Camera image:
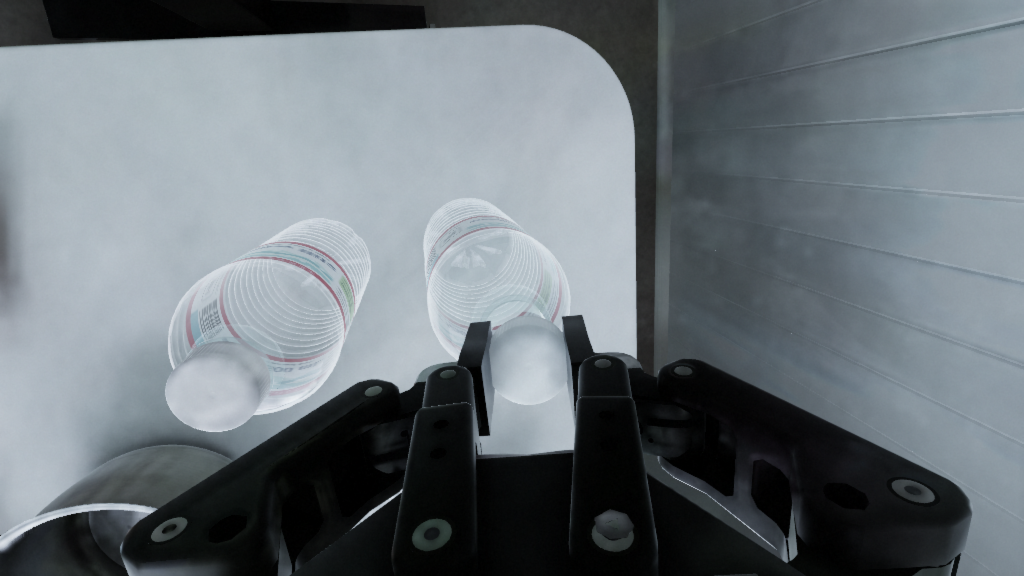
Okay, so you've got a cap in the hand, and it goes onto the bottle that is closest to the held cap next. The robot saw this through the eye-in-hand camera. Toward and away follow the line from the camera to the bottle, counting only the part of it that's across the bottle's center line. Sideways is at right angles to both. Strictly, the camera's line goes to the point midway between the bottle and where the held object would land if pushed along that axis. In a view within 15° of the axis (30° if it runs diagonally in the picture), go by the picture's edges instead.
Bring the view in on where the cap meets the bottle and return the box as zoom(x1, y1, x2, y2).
zoom(460, 290, 610, 440)
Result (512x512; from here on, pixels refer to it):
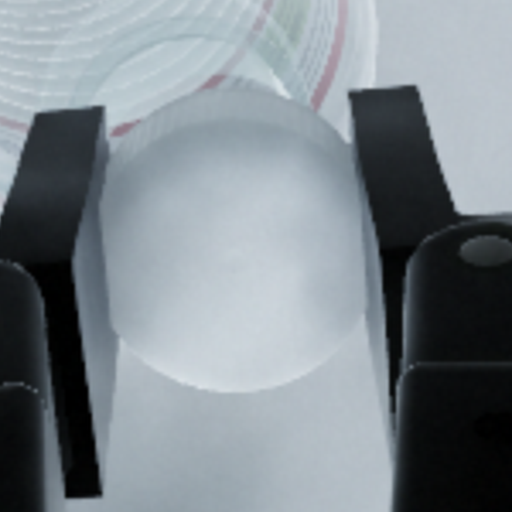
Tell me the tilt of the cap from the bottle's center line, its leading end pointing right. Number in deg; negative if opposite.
9
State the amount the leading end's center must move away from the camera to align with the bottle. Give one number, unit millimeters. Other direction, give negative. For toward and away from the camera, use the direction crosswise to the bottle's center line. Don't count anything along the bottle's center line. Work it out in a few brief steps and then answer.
Leading end at (233, 220), bottle at (188, 144)
Gap along the axis ≈ 16.1 mm
Pushed straight on, it lands at (200, 160)
Its miss has a component of 19.9 px farther from the camera
Scale that way ≈ 8.39 px/mm
Offset = 19.9 / 8.39 = 2.4 mm
Answer: -2.4
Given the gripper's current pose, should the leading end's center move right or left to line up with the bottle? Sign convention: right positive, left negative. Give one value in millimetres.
-0.3
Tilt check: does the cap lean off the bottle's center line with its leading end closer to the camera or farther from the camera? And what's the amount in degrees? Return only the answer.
farther, 11°
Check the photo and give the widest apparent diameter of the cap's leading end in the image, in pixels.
277 px
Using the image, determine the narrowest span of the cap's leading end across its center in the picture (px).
262 px
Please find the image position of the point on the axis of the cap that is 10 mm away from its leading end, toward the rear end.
(233, 256)
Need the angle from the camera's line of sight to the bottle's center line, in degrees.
24°
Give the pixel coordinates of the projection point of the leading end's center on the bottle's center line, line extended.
(220, 203)
